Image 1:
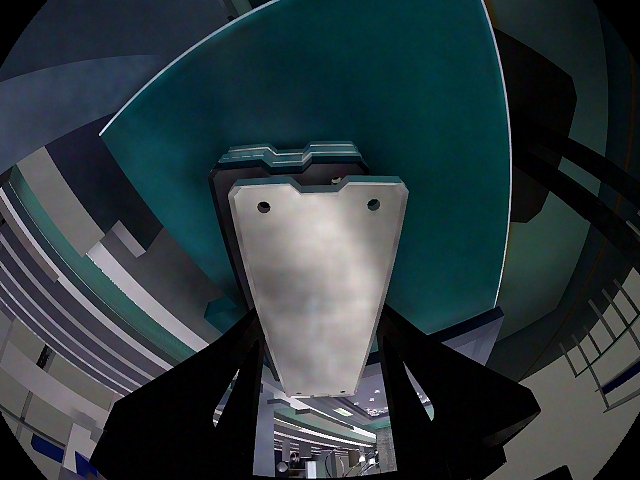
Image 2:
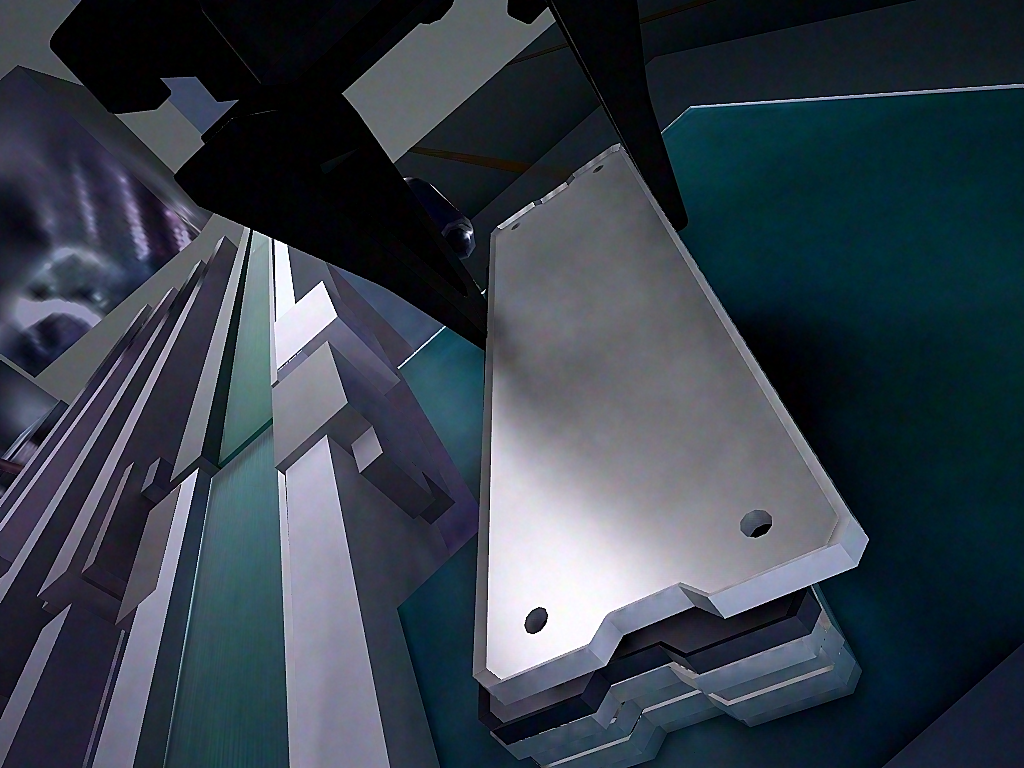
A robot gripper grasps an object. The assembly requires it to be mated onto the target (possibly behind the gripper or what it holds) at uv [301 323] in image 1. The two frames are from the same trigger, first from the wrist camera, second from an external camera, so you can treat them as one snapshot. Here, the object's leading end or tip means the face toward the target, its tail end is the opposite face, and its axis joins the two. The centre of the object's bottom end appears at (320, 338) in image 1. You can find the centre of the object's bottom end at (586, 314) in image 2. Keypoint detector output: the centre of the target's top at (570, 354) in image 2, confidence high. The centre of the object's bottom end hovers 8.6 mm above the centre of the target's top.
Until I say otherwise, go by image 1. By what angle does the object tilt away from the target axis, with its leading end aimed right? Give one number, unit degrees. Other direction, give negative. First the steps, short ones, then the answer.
Leading end at (320, 338)
10 mm back along its center line: (320, 356)
If it were straight, that would be at (321, 356)
The difference has a component of 0.3 px left
At about 2.11 px/mm, that's 0.3 / 2.11 = 0.1 mm
Its tail end leans asin(0.1 / 10) = 1° that way, so its leading end points right
Answer: 1
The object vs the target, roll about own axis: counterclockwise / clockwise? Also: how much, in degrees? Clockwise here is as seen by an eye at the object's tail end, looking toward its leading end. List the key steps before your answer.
Across its leading end, its midline runs from (268, 339) to (371, 335)
Matched to the target, that would run from (268, 339) to (371, 335)
So it's rolled about 0°
Answer: 0°
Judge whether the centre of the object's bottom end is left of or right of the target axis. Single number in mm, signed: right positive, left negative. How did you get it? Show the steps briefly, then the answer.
Leading end at (320, 338), target at (301, 323)
Gap along the axis ≈ 8.6 mm
Pushed straight on, it lands at (319, 324)
Its miss has a component of 18.2 px right
Scale that way ≈ 1.94 px/mm
Offset = 18.2 / 1.94 = 9.4 mm
Answer: 9.4
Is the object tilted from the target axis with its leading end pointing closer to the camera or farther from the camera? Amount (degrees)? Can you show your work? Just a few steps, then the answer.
If it were straight, the object would be seen about 60° from end-on
It's seen about 59° from end-on
Its tail end leans 60 - 59 = 1° closer to the camera, so its leading end points farther from the camera
Answer: Farther, 1°
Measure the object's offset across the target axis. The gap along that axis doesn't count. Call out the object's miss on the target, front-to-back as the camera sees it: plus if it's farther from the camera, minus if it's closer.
+2.1 mm
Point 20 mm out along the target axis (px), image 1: (301, 357)
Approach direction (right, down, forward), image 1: [-0.05, -0.60, 0.80]
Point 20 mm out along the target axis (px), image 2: (524, 294)
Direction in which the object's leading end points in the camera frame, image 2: [0.58, 0.67, 0.47]
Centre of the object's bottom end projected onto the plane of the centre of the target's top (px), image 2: (605, 340)
